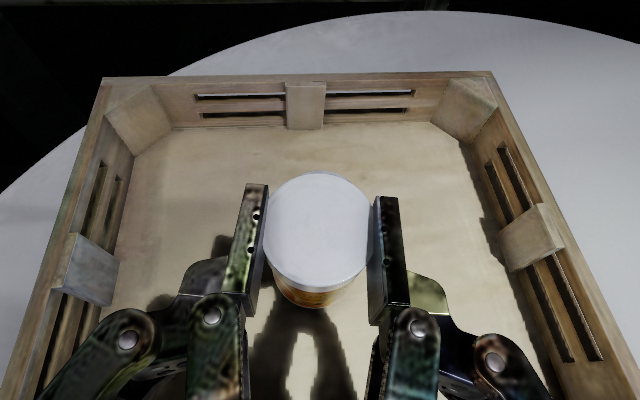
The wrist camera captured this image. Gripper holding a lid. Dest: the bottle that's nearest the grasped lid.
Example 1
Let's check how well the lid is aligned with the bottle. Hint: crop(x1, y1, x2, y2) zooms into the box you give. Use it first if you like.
crop(170, 100, 460, 390)
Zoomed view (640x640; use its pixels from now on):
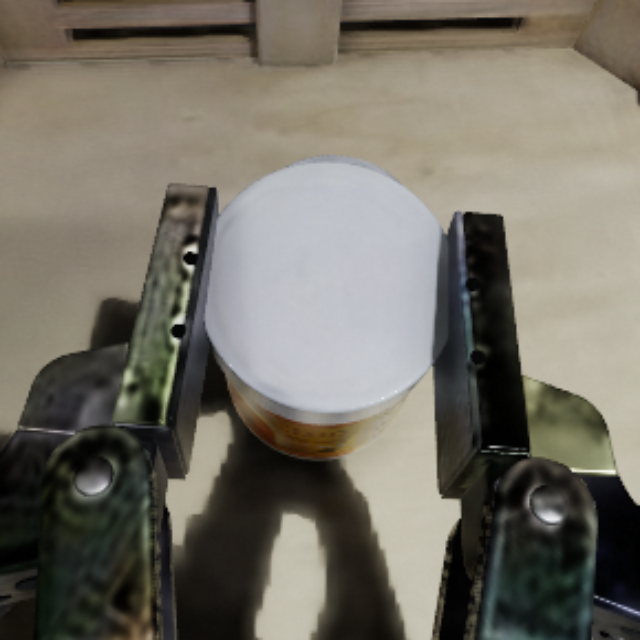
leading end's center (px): [325, 300]
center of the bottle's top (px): [336, 225]
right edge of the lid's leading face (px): [444, 315]
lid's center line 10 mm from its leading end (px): [328, 281]
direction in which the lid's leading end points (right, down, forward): [-0.07, 0.39, 0.92]
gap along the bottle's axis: 16.2 mm
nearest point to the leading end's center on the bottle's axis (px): [341, 182]
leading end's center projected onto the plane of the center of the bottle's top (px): [320, 334]

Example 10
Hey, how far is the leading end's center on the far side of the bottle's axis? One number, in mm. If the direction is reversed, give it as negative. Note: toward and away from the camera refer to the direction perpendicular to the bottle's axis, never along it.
-23.1

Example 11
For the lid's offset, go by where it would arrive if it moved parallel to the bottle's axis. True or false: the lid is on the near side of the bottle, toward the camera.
True

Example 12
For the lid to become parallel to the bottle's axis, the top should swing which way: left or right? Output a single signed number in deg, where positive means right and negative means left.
-1

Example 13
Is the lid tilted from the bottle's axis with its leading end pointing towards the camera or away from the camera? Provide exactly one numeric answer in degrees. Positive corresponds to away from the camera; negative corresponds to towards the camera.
+6
